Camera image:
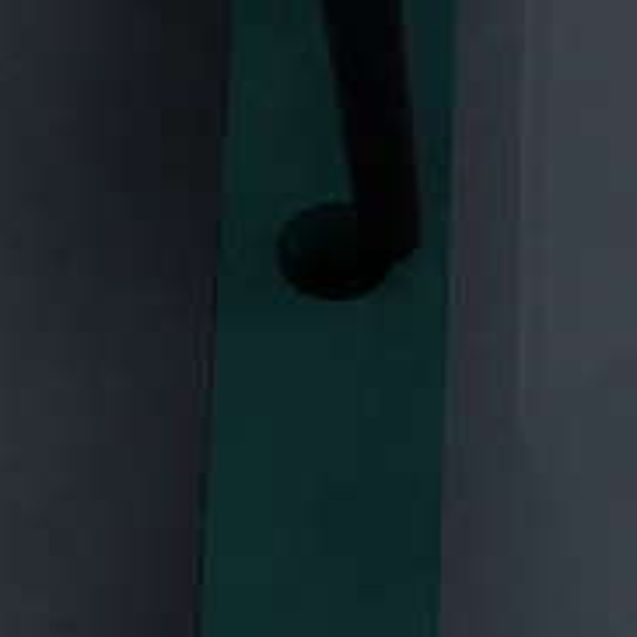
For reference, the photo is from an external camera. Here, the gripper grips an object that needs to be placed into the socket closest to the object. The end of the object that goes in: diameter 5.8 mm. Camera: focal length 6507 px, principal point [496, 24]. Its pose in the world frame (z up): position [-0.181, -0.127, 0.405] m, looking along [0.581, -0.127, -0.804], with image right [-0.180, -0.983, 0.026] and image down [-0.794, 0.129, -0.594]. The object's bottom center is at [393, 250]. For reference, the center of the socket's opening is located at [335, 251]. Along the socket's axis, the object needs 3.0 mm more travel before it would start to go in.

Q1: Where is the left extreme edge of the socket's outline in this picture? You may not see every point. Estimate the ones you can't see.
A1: [274, 250]
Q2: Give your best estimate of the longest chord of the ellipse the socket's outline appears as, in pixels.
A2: 120 px
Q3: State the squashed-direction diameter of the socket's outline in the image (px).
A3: 98 px
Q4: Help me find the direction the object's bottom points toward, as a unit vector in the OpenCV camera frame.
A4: [0.07, 0.63, 0.77]
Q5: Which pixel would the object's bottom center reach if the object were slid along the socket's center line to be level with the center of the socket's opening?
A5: [393, 275]
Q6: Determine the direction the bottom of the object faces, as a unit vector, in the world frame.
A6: [-0.07, -0.08, -0.99]
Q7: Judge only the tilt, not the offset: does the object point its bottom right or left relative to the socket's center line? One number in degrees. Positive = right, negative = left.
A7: 5.4
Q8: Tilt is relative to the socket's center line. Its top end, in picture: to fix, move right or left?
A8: right
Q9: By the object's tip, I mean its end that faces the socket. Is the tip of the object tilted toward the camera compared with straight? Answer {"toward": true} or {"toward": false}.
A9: {"toward": true}
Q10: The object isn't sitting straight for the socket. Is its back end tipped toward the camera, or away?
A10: Away
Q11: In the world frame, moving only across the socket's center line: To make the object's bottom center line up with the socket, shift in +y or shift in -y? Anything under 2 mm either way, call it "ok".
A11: +y
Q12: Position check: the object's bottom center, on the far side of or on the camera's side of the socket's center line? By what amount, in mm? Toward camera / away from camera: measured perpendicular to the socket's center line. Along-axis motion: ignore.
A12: camera's side, 1.9 mm
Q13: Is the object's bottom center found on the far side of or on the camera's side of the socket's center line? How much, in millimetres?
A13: camera's side, 1.9 mm
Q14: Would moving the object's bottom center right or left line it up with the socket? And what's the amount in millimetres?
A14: left, 3.9 mm
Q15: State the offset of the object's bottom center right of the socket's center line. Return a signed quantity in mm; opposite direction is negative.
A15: 3.9
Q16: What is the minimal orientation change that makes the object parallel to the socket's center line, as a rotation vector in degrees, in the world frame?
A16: [5, -4, 0]
